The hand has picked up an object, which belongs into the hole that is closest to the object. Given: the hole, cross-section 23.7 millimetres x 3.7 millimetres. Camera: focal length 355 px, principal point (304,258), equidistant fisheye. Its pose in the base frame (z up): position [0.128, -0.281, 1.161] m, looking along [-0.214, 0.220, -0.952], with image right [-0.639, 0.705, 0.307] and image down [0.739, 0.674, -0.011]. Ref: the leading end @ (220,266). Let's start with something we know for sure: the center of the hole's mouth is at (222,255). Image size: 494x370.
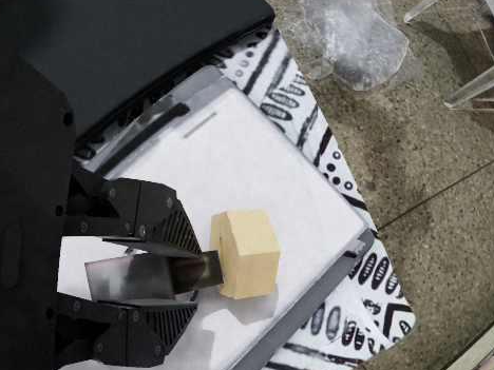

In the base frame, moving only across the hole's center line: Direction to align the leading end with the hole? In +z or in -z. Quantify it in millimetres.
Can't tell exactly from this view: probably between 6.0 mm -z and 4.0 mm +z. I'd look again from closer, or from another side.
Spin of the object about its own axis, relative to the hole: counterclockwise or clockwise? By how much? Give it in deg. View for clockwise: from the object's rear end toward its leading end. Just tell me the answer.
Clockwise, 2 degrees
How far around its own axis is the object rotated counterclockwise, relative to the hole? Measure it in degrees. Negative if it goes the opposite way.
-2
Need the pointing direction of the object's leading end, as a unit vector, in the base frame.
[-0.74, 0.57, -0.35]
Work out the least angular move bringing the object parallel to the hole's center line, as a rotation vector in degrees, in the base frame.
[5, 5, -3]
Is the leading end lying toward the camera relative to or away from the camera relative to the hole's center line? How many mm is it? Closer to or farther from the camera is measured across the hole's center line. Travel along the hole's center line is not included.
Away, 1.6 mm
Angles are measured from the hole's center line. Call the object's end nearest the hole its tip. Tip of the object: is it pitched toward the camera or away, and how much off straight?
Away, 7°
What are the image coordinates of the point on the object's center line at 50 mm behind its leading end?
(147,280)
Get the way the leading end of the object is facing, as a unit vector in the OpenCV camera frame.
[0.77, -0.16, 0.62]
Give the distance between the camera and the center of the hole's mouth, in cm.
23.3 cm
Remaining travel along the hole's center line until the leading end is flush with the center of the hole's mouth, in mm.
1.4 mm
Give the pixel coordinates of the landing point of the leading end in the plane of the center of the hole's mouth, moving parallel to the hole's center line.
(222,266)
